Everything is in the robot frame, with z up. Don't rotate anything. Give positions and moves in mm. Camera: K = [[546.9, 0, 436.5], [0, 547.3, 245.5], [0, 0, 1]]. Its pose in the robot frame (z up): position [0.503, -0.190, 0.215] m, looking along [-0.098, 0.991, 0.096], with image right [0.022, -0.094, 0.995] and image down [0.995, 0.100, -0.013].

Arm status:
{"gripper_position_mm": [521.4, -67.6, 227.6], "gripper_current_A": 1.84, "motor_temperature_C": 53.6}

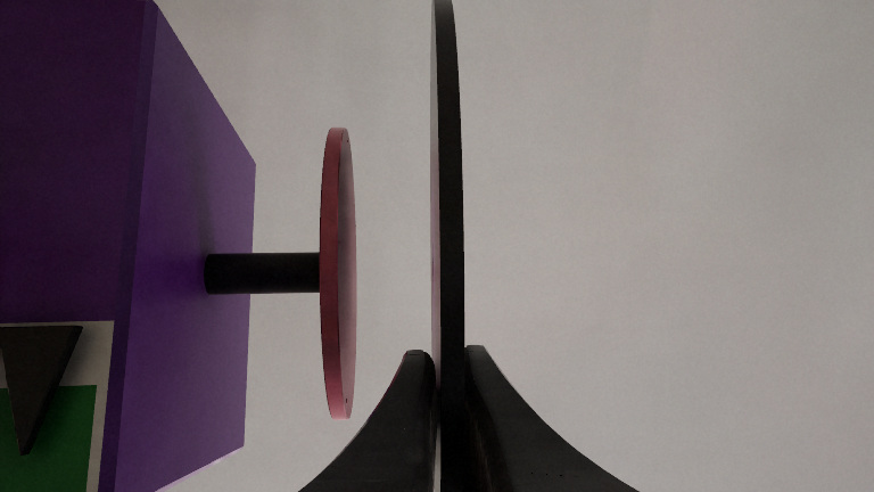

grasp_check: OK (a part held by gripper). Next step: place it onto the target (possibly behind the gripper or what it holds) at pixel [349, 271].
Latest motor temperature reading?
53.6 C
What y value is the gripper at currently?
-67.6 mm
